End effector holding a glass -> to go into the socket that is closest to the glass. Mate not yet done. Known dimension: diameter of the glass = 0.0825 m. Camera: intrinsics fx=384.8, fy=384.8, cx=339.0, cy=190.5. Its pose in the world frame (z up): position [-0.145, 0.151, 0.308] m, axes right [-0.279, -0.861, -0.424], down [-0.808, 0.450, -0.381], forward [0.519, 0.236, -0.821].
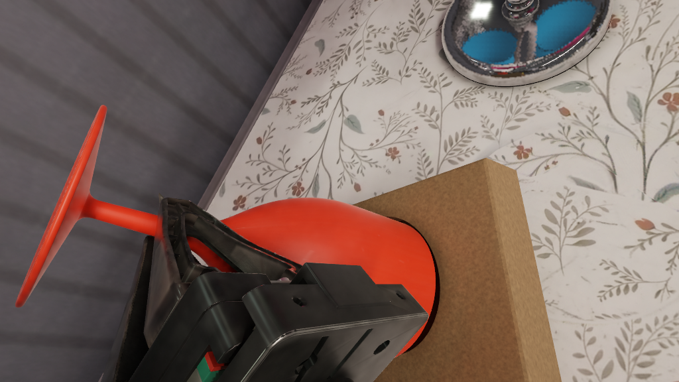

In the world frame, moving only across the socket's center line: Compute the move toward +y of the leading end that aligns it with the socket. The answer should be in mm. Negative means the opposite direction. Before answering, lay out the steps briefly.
Move toward the bottom of the picture ≈ -2.4 mm, along [-0.91, 0.38, -0.18]
Move further from the camera ≈ 5.5 mm, along [0.42, 0.82, -0.38]
y: -2.4 × 0.38 + 5.5 × 0.82 = 3.6 mm
Answer: +3.6

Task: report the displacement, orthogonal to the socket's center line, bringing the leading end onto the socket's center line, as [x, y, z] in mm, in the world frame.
[4.5, 3.6, -1.7]

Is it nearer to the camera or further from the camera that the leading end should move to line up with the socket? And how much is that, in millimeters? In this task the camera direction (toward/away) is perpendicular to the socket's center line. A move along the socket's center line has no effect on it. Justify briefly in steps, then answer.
Leading end at (380, 287), socket at (382, 283)
Gap along the axis ≈ 8.2 mm
Pushed straight in, it lands at (389, 287)
Its miss has a component of 6.6 px nearer to the camera
Scale that way ≈ 1.2 px/mm
Offset = 6.6 / 1.2 = 5.5 mm
Answer: 5.5 mm further

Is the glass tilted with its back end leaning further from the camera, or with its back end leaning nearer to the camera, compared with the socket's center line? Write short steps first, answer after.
Leading end at (380, 287)
50 mm back along its center line: (314, 270)
If it were straight, that would be at (315, 287)
The difference has a component of 2.1 px further from the camera
At about 1.17 px/mm, that's 2.1 / 1.17 = 1.8 mm
Its back end leans asin(1.8 / 50) = 2° that way, so its leading end points nearer to the camera
Answer: further

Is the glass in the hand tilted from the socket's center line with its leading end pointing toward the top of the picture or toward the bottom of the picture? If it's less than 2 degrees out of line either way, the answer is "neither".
down

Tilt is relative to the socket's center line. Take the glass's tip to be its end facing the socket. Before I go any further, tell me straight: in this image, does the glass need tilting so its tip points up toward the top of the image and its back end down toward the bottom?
Yes

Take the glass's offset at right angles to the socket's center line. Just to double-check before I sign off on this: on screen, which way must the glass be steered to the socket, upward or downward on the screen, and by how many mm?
Upward, 2.4 mm

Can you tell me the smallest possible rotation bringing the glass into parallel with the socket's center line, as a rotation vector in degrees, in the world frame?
[-3, -9, 4]

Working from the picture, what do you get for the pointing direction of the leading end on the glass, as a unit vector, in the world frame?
[-0.18, -0.37, -0.91]

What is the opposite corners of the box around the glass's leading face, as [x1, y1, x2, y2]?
[336, 221, 436, 361]

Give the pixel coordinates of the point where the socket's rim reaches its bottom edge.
(384, 355)

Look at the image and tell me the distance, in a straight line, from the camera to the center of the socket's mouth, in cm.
25.2 cm

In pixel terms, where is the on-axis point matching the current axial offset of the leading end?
(373, 283)

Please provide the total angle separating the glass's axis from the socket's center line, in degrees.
11
